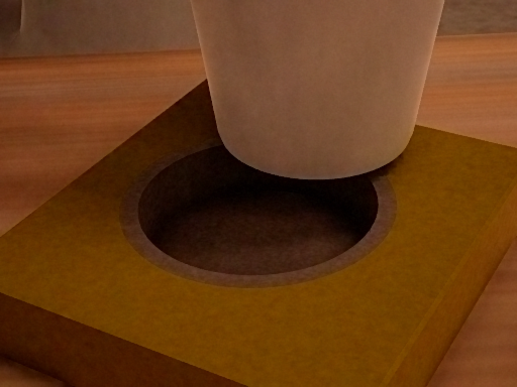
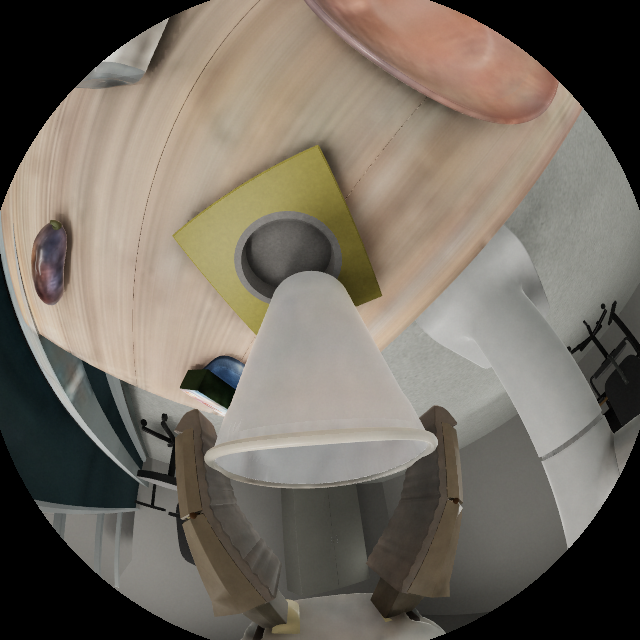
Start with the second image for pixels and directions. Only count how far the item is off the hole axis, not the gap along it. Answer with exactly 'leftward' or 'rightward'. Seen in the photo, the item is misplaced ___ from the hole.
rightward
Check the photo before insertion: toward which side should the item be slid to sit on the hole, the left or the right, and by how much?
The left, 17 mm
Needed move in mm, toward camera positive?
33 mm
